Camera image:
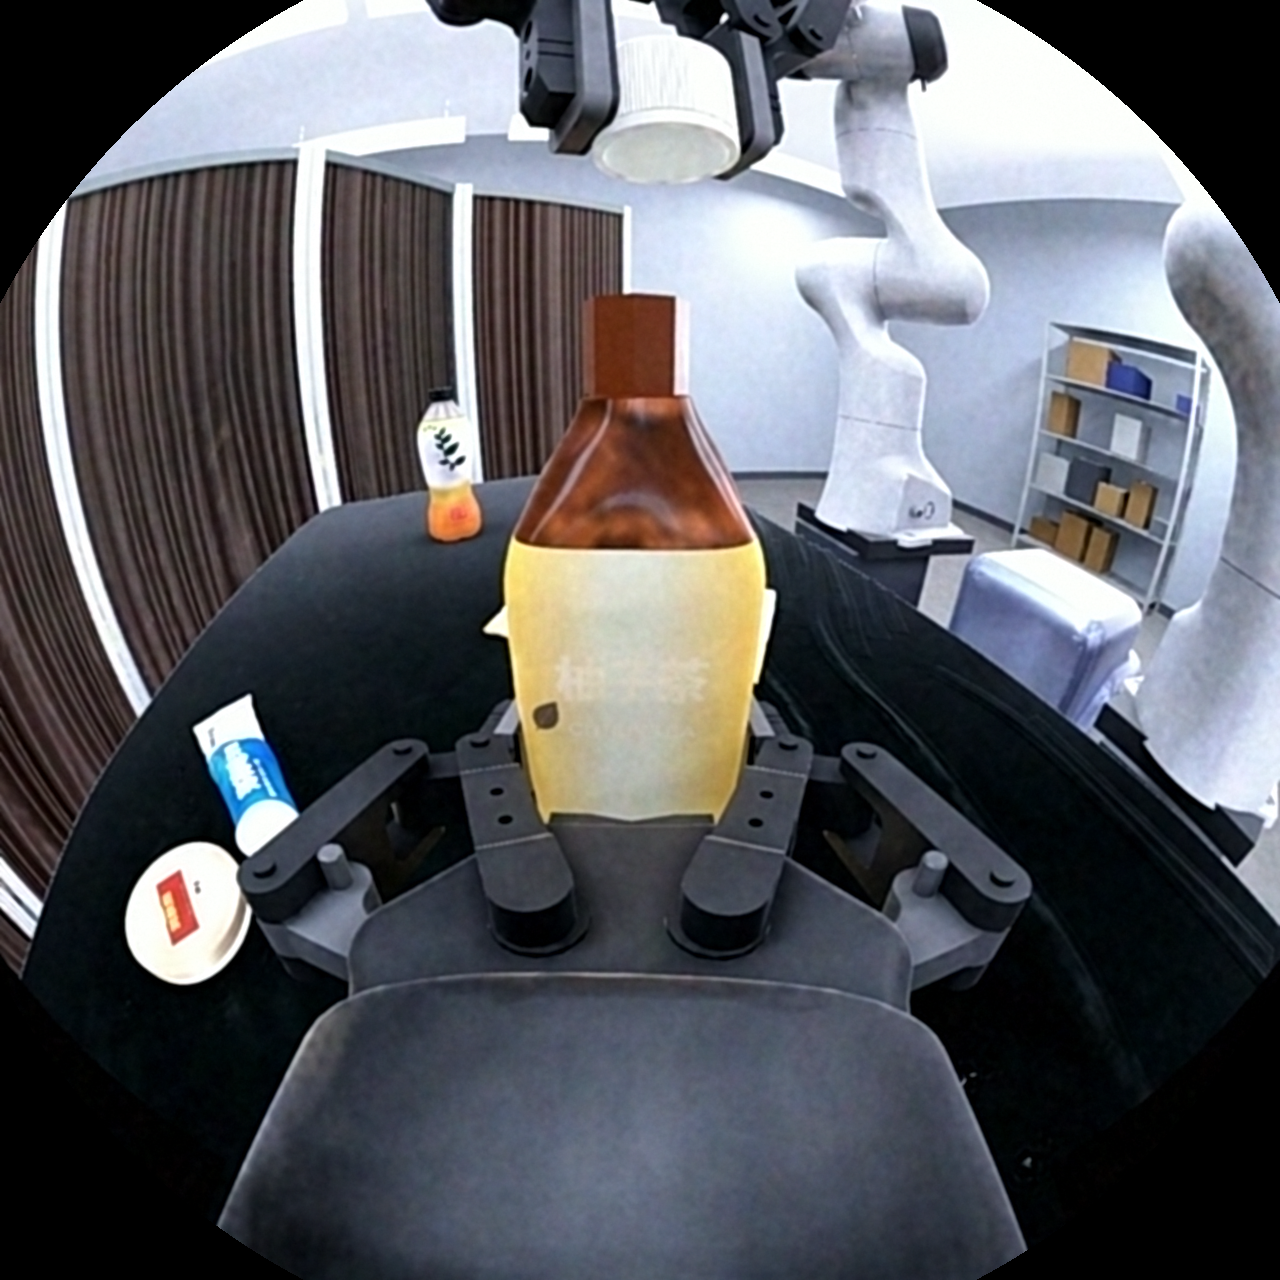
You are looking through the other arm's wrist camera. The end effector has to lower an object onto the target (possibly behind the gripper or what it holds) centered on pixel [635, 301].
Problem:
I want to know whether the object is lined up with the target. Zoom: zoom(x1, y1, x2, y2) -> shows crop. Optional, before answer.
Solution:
zoom(510, 20, 910, 420)
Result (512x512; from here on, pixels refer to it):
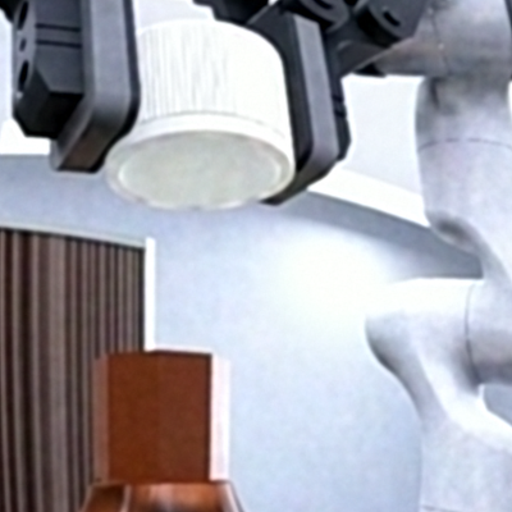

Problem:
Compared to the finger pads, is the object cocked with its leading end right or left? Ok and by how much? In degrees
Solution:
Left, 0.3°

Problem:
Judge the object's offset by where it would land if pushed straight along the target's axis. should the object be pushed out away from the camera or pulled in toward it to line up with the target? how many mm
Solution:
pushed out away from the camera, 12.3 mm

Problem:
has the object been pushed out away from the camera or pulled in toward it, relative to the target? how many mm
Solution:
pulled in toward the camera, 12.3 mm

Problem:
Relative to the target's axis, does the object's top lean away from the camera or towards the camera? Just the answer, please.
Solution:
Away

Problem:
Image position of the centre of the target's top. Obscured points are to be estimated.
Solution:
(160, 359)

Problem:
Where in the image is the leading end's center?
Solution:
(199, 174)

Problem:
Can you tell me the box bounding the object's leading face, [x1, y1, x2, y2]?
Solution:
[105, 130, 294, 210]

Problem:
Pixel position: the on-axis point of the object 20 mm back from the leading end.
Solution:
(193, 86)

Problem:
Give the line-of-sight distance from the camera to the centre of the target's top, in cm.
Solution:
11.8 cm

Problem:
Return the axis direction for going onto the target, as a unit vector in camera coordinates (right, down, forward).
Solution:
[0.00, 0.86, 0.51]

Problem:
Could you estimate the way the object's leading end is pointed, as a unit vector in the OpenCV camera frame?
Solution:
[0.04, 0.90, 0.44]

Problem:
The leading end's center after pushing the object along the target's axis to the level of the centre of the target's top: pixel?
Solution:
(199, 348)

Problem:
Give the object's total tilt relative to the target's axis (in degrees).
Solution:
5.0°
